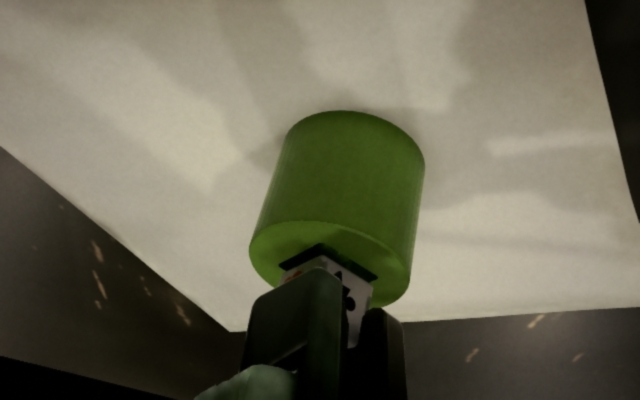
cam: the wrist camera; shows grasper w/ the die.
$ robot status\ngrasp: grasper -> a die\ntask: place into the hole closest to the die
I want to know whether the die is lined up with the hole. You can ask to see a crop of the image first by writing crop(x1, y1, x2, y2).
crop(220, 180, 400, 360)
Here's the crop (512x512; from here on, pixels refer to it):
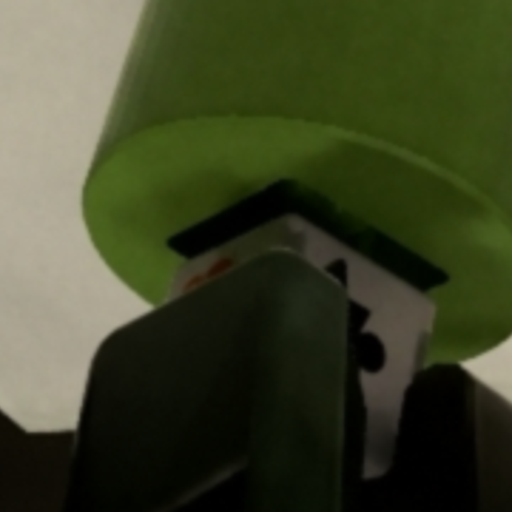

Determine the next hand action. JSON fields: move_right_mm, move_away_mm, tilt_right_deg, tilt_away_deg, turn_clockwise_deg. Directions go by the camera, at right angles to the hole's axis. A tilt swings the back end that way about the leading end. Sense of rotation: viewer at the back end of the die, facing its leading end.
{"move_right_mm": -0.4, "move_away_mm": 0.1, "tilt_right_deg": 1, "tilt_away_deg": -1, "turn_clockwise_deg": 0}

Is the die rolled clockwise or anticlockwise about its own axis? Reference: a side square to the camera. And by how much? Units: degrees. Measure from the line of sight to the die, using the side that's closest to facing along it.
33 deg clockwise
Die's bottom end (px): [305, 280]
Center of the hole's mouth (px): [305, 260]
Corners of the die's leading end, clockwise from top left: [171, 262], [292, 204], [443, 298], [316, 346]
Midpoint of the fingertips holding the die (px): [302, 370]
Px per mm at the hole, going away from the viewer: 6.2
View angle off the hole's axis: 60 deg
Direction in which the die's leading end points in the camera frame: [0.21, -0.79, 0.58]
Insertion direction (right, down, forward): [0.21, -0.78, 0.59]
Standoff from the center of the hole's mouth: 1.8 mm
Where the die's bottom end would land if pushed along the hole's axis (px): [309, 261]
